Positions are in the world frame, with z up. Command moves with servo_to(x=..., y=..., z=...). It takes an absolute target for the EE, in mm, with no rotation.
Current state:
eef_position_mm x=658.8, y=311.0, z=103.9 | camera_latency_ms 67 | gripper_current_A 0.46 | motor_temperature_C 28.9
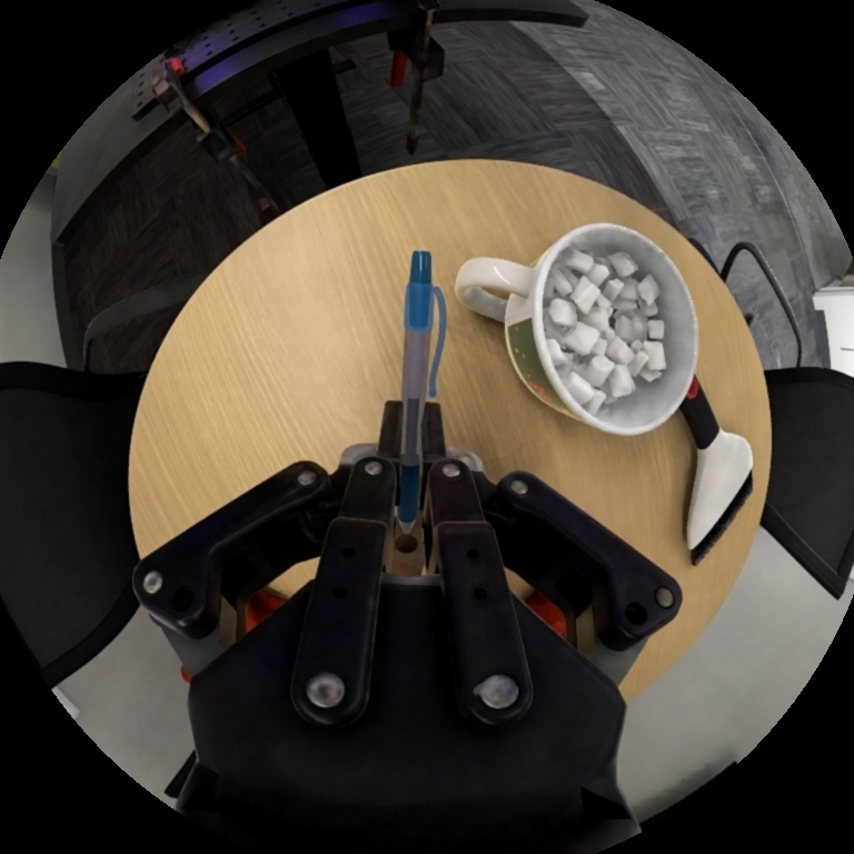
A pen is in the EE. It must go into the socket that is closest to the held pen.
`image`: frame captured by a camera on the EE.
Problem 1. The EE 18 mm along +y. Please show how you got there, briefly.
Now at x=658.8, y=311.0, z=103.9
Move by x=0.0, y=18.0, z=0.0
x: 658.8 + 0.0 = 658.8
y: 311.0 + 18.0 = 329.0
z: 103.9 + 0.0 = 103.9
Answer: servo_to(x=658.8, y=329.0, z=103.9)
